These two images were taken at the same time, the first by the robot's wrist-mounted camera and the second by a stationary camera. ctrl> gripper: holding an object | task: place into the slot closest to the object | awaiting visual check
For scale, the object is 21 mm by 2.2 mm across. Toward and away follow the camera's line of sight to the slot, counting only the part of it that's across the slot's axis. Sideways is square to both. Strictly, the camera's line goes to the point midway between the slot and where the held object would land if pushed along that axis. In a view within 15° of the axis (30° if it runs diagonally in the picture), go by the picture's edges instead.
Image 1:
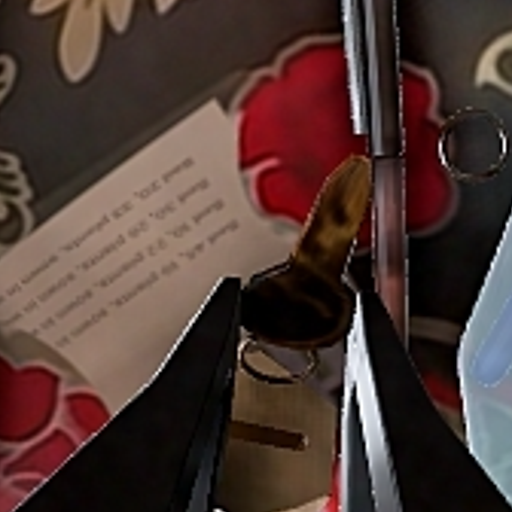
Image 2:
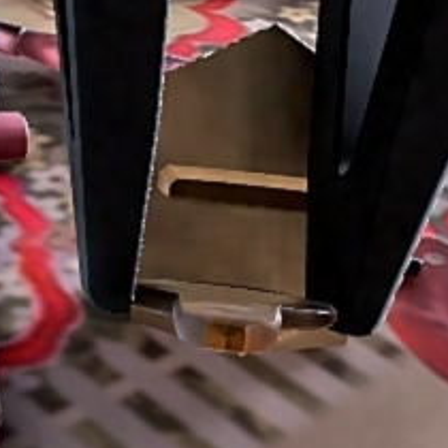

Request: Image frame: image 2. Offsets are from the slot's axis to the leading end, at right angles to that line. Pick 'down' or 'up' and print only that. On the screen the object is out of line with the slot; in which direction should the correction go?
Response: up
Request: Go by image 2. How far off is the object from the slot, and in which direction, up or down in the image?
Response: 11.2 mm down
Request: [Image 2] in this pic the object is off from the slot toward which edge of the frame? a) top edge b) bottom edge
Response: b
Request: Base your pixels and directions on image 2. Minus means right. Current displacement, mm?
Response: 3.4 mm
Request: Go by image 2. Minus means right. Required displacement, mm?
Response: -3.4 mm
